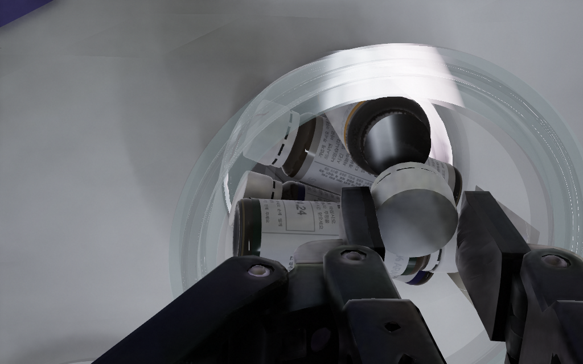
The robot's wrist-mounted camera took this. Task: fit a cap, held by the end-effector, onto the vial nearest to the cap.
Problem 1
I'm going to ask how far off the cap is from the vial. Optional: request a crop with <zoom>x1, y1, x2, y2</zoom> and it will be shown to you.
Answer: <zoom>310, 100, 520, 310</zoom>
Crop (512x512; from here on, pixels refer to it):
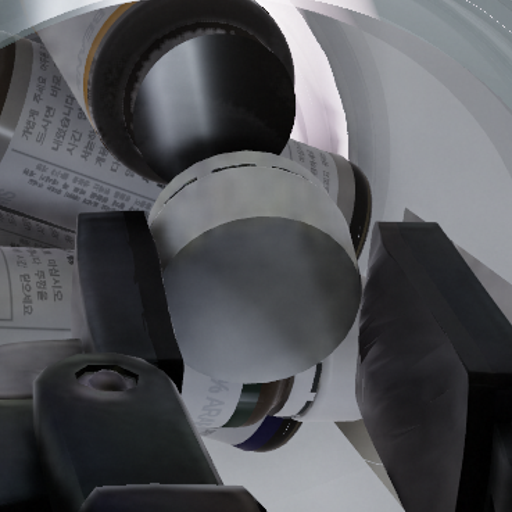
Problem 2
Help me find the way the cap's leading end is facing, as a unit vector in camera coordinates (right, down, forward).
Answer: [0.02, -0.52, 0.85]
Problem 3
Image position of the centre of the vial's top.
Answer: (214, 114)
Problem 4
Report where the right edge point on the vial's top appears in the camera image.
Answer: (296, 112)
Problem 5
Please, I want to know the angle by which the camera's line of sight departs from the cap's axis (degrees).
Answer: 34
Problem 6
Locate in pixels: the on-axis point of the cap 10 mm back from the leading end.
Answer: (252, 284)
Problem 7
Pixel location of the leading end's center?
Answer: (240, 232)
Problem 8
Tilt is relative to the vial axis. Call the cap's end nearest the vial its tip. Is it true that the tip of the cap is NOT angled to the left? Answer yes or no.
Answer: yes
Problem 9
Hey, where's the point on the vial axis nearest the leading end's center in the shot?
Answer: (227, 129)
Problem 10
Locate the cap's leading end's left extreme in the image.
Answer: (145, 229)
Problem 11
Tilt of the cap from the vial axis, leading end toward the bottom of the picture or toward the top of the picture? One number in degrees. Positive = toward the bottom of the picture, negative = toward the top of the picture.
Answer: -11
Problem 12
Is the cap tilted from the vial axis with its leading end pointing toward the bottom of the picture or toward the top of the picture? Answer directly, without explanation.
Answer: up
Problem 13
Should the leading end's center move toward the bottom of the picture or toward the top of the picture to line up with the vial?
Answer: up
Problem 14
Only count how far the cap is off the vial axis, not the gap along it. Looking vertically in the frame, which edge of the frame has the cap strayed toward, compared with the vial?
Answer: The bottom edge
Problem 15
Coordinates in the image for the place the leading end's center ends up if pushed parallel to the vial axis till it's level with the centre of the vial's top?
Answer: (227, 215)
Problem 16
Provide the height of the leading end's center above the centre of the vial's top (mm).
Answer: 5.1
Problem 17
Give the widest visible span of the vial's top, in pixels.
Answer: 169
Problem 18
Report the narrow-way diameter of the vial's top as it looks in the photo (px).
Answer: 152
